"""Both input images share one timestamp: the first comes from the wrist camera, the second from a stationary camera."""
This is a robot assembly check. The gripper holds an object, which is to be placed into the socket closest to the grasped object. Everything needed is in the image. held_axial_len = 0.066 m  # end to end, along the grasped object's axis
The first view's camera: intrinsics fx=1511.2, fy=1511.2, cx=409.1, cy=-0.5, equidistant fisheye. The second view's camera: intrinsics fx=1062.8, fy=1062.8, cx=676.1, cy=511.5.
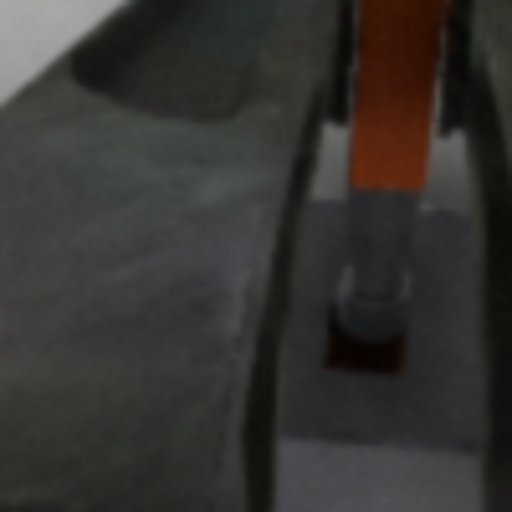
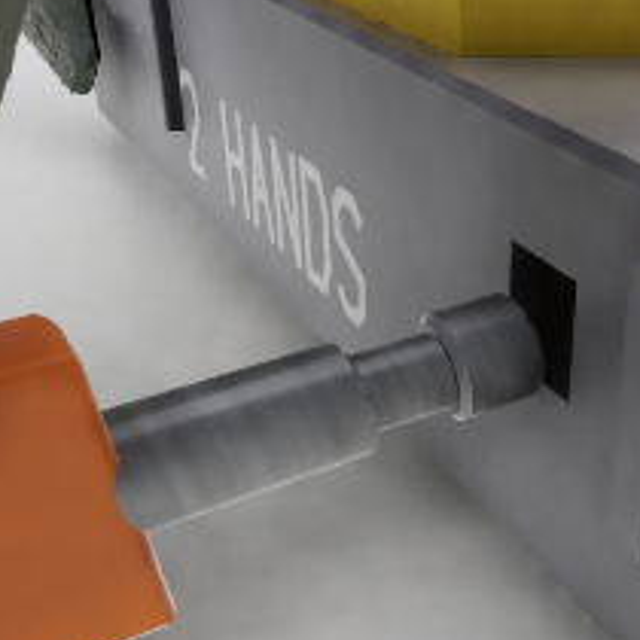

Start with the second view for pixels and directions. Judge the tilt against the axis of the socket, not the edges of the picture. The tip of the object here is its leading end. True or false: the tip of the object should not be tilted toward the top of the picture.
True
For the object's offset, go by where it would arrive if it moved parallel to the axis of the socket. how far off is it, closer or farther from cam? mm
farther, 1.1 mm
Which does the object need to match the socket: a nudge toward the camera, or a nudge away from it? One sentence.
It needs a nudge toward the camera.
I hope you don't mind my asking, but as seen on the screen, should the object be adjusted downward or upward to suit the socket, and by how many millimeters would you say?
Upward, 1.4 mm
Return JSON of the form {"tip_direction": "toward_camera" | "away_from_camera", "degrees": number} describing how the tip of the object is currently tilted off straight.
{"tip_direction": "toward_camera", "degrees": 2}
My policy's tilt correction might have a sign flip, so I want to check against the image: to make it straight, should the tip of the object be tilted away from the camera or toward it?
The tip should be tilted away from the camera.
